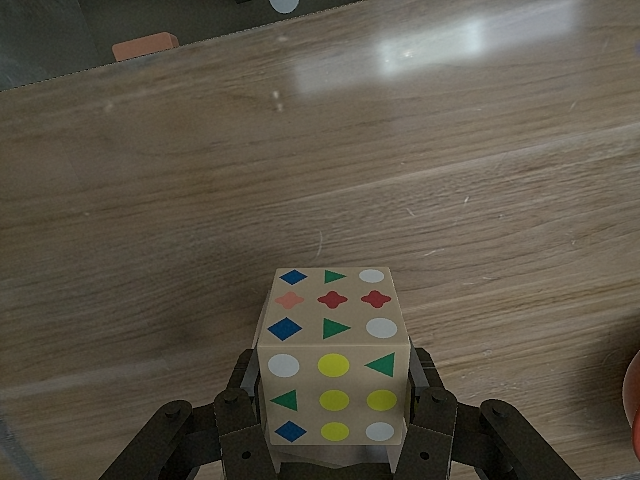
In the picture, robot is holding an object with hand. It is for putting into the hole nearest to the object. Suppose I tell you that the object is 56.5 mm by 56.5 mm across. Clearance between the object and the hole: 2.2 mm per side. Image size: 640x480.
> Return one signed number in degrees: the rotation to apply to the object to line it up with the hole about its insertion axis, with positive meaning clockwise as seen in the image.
-2
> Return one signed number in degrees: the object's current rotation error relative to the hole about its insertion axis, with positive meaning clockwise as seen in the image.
2
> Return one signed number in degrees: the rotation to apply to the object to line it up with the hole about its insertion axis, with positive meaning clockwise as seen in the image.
-2
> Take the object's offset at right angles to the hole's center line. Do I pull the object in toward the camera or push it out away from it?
Push it out away from the camera, 4 mm.
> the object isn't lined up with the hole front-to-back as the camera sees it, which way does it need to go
back, away from the camera
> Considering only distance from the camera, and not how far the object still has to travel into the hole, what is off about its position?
It is too close to the camera
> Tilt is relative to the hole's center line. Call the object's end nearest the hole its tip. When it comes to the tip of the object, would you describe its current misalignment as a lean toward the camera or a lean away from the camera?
Away
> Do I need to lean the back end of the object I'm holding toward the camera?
No.
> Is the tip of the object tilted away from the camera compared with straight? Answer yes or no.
yes
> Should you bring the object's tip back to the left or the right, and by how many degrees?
The left, 17°
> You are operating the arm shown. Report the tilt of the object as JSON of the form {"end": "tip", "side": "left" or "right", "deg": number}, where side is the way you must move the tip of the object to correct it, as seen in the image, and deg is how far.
{"end": "tip", "side": "left", "deg": 17}
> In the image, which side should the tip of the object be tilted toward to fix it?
Left
